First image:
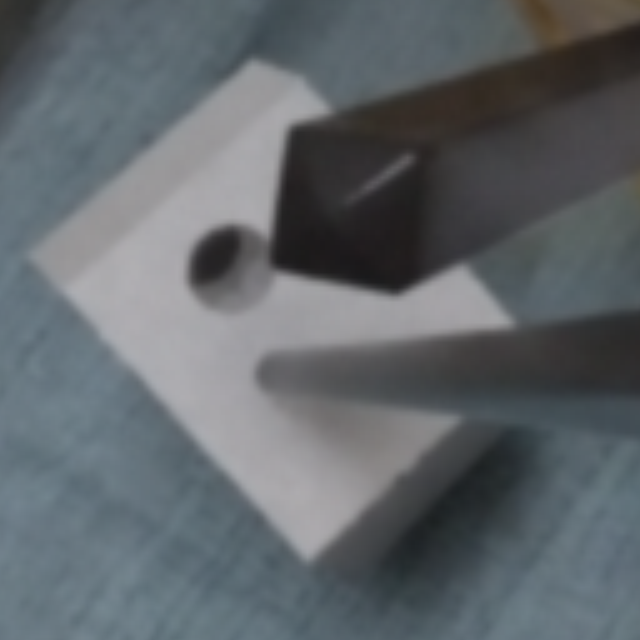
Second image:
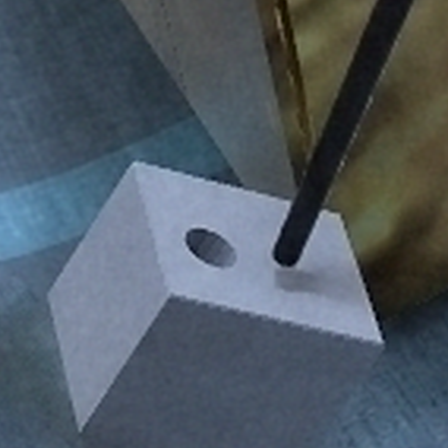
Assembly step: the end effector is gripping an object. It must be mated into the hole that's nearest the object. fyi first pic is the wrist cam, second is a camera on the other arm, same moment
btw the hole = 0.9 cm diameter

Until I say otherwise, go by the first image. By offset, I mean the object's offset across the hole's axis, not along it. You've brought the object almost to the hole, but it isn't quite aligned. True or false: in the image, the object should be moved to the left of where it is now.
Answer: True
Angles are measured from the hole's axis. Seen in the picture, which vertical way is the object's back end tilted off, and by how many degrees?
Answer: Up, 9°
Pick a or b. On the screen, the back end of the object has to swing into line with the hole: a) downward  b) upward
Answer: a
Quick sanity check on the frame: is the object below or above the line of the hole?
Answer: Below
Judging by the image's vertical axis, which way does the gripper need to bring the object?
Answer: Up
